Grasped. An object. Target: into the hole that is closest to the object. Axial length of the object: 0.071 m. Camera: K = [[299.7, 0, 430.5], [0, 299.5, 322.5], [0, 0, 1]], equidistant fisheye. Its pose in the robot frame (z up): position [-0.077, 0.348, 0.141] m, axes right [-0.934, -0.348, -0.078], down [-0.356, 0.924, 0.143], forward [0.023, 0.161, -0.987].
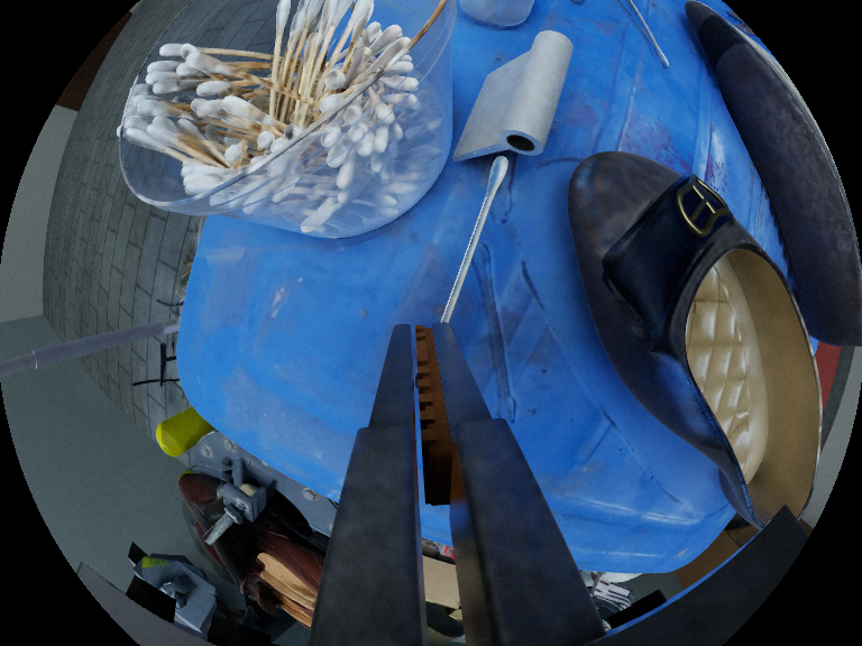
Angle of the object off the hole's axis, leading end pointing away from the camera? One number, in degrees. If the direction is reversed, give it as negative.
9
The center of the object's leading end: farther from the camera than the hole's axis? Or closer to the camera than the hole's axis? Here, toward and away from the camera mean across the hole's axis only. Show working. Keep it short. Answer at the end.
Leading end at [503, 157], hole at [520, 143]
Gap along the axis ≈ 2.6 mm
Pushed straight in, it lands at [505, 150]
Its miss has a component of 12.3 px farther from the camera
Scale that way ≈ 1.51 px/mm
Offset = 12.3 / 1.51 = 8.1 mm
=> Farther
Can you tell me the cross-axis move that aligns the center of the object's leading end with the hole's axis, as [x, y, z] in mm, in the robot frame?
[-3.1, 0.0, 8.2]
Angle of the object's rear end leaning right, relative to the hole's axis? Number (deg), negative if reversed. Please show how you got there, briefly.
Leading end at [503, 157]
50 mm back along its center line: [447, 314]
If it were straight, that would be at [444, 312]
The difference has a component of 3.7 px right
At about 3.65 px/mm, that's 3.7 / 3.65 = 1.0 mm
Its rear end leans asin(1.0 / 50) = 1° that way, so its leading end points left
=> 1
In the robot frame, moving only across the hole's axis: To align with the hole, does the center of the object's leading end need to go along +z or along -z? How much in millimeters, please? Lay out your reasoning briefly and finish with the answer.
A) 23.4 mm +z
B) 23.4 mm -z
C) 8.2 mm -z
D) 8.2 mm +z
Move right ≈ 3.3 mm, along [-1.00, 0.00, 0.03]
Move farther from the camera ≈ -8.1 mm, along [-0.03, 0.00, -1.00]
z: 3.3 × 0.03 + -8.1 × -1.0 = 8.2 mm
=> D
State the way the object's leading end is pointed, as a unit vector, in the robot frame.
[0.02, -0.99, -0.16]
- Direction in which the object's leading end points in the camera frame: [0.34, -0.94, 0.00]
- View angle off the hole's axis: 61°
